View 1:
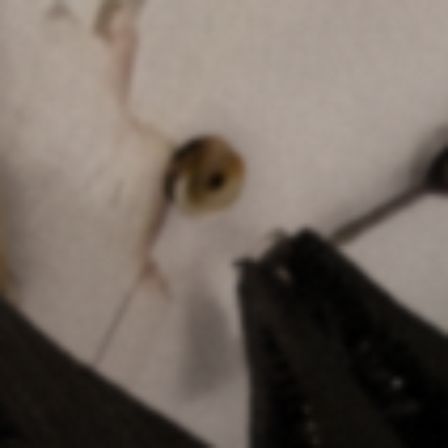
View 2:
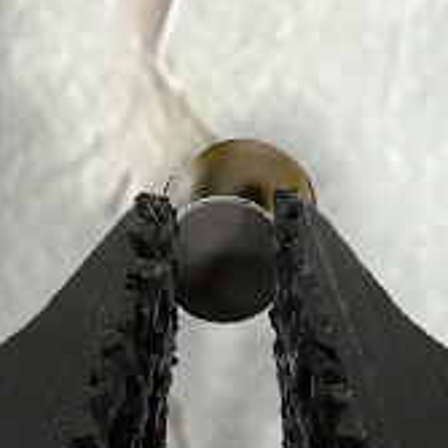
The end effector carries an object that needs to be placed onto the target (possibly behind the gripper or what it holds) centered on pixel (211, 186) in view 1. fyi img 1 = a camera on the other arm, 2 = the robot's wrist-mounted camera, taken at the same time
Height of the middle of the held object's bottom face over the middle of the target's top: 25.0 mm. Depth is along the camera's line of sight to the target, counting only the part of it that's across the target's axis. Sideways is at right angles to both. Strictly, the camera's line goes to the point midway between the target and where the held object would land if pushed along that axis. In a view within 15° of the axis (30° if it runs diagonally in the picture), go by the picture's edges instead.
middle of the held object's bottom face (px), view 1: [263, 252]
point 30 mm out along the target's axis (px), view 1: [260, 243]
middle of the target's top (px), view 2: [241, 206]
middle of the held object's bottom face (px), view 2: [224, 256]
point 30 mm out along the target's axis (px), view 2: [190, 191]
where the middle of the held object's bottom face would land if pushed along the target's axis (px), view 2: [260, 256]
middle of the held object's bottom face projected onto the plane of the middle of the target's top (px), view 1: [222, 205]

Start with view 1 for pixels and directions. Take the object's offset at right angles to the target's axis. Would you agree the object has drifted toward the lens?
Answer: No

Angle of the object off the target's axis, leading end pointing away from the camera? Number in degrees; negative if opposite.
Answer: -19

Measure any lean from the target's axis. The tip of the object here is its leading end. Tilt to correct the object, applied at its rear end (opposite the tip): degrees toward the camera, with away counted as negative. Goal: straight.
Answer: 19°

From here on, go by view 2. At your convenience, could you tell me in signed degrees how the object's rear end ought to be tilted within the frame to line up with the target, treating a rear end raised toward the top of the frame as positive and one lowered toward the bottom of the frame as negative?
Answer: +15°

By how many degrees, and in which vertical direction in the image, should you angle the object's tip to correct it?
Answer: 15° down
